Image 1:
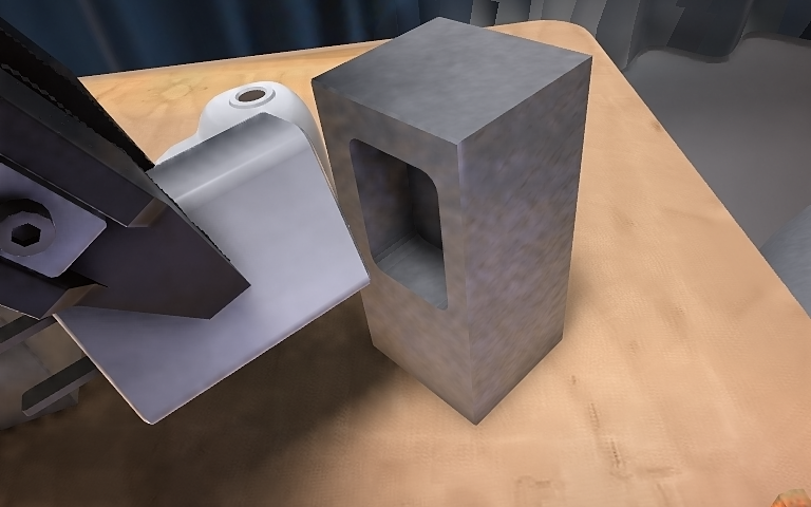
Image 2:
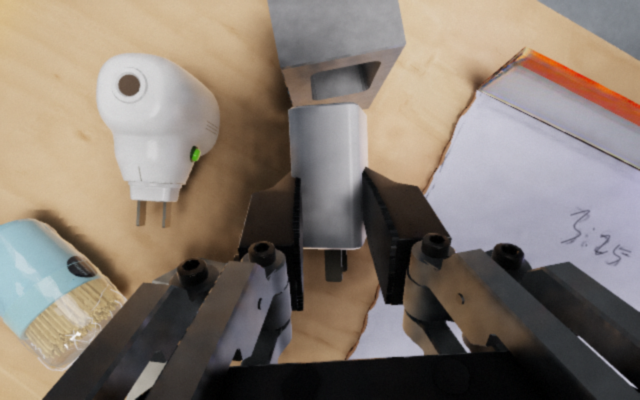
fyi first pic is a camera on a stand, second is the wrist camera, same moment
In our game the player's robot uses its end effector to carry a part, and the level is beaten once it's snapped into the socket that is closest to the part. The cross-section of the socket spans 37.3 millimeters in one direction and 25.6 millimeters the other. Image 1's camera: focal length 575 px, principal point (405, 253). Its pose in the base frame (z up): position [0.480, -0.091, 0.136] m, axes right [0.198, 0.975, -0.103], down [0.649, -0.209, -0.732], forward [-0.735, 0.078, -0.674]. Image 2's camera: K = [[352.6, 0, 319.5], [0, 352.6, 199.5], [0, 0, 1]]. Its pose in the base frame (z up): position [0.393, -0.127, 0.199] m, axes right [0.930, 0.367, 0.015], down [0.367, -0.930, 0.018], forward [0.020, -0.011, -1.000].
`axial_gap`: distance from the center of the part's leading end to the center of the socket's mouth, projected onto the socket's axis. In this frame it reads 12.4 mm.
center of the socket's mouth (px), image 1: (399, 228)
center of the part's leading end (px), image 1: (320, 196)
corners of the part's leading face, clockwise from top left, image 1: (262, 106), (307, 124), (378, 286), (329, 248)
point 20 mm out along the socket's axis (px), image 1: (326, 279)
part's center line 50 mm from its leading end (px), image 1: (71, 340)
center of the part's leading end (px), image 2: (331, 110)
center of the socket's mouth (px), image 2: (342, 83)
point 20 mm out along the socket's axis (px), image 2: (352, 132)
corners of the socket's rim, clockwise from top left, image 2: (310, 73), (382, 59), (368, 90), (312, 101)
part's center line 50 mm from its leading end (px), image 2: (335, 245)
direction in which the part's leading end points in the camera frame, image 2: [-0.04, -0.99, -0.11]
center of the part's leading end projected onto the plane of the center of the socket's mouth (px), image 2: (324, 76)
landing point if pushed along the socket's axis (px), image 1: (367, 168)
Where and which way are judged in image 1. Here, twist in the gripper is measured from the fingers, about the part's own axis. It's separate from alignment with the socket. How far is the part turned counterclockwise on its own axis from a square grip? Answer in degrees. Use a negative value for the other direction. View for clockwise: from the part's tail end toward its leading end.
14.8
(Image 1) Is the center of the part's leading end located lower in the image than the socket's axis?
no
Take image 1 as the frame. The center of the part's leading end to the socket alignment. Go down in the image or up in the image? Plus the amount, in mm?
down, 14.2 mm
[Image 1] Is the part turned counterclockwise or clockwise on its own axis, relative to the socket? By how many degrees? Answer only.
counterclockwise, 13.5 deg
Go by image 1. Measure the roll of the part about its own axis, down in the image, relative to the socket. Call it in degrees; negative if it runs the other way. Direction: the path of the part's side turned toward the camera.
-13.5
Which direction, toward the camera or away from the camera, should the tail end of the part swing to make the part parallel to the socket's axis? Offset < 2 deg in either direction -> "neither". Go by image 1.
toward
